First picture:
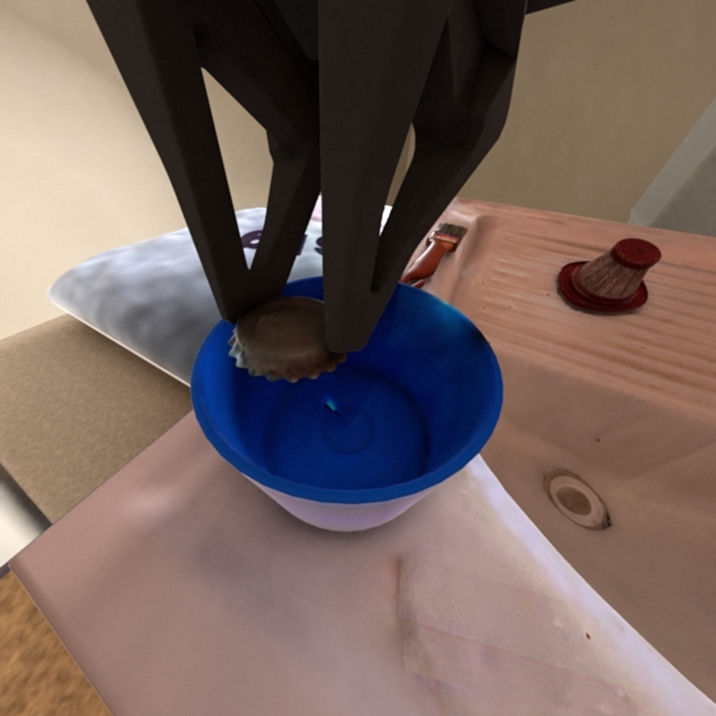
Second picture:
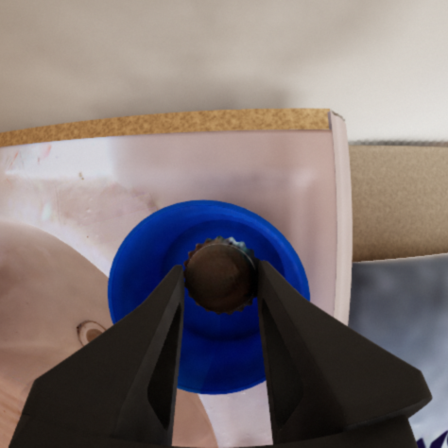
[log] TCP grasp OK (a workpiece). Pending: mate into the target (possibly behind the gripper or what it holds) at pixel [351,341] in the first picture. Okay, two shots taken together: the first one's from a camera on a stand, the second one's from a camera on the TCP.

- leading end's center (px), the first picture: (294, 337)
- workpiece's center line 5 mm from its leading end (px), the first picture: (292, 322)
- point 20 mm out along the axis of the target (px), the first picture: (353, 287)
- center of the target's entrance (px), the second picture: (201, 305)
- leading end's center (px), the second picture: (222, 276)
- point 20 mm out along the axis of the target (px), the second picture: (190, 318)
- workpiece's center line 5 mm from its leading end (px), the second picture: (219, 279)
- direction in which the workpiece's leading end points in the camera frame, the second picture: [0.19, 0.11, 0.98]
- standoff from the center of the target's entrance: 8.6 mm
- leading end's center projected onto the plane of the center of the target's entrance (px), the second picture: (224, 273)
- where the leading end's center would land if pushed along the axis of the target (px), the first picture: (298, 359)

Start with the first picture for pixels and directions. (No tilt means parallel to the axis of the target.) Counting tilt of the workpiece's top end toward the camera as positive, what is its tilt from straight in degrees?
-2°

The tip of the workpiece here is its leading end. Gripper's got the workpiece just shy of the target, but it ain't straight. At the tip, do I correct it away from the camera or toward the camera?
Away

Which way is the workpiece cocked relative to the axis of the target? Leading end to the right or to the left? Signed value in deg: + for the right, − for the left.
-4

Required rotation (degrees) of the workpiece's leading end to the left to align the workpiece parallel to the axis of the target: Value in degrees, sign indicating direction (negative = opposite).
-4

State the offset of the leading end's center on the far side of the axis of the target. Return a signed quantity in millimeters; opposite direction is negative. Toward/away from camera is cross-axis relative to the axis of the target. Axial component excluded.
-6.5

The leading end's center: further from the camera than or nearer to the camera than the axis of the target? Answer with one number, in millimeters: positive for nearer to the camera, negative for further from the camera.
6.5

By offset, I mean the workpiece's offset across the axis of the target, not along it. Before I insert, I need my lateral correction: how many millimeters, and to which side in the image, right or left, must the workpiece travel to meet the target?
17.3 mm, right

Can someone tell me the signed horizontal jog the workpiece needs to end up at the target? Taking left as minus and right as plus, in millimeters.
+17.3 mm

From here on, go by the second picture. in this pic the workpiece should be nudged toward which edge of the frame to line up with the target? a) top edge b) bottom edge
b

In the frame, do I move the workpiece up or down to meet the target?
down
